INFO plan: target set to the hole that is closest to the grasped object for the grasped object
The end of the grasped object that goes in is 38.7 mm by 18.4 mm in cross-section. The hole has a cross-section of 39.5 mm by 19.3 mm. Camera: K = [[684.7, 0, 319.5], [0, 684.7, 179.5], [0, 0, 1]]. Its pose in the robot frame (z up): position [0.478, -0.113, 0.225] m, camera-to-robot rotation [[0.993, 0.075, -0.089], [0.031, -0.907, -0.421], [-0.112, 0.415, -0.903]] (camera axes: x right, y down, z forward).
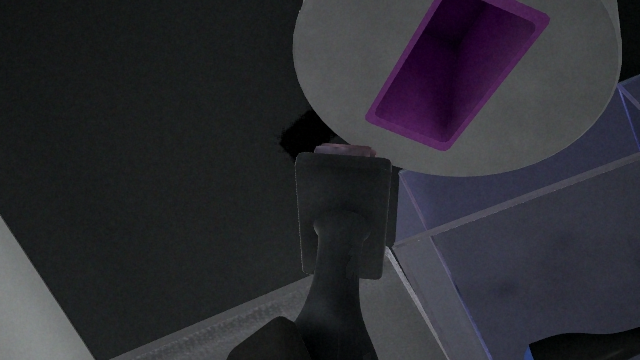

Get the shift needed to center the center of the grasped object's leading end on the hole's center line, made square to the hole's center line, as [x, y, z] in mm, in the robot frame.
[17.8, 14.9, 9.0]
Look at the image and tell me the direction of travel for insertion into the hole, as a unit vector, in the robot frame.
[0.09, 0.44, -0.90]
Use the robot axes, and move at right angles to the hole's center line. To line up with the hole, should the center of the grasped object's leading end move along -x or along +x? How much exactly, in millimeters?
+x, 17.8 mm
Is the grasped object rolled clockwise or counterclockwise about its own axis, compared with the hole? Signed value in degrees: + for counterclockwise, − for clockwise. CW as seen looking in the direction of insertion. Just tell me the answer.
20
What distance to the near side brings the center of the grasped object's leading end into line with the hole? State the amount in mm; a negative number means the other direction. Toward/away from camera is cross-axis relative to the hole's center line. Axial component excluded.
18.4
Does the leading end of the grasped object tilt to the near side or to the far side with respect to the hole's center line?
far side
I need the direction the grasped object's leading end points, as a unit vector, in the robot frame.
[0.00, 0.42, -0.91]
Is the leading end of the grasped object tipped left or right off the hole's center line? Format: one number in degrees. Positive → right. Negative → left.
-5
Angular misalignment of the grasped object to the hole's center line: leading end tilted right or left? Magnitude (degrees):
left, 5°
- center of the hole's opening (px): [447, 74]
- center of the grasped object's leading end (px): [345, 196]
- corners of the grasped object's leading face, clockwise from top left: [315, 140], [377, 145], [371, 244], [319, 239]
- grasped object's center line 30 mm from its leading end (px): [331, 318]
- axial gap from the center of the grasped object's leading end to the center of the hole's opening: 23.6 mm
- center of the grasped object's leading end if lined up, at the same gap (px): [437, 155]
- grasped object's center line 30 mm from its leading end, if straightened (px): [317, 318]
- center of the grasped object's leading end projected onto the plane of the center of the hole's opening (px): [363, 120]
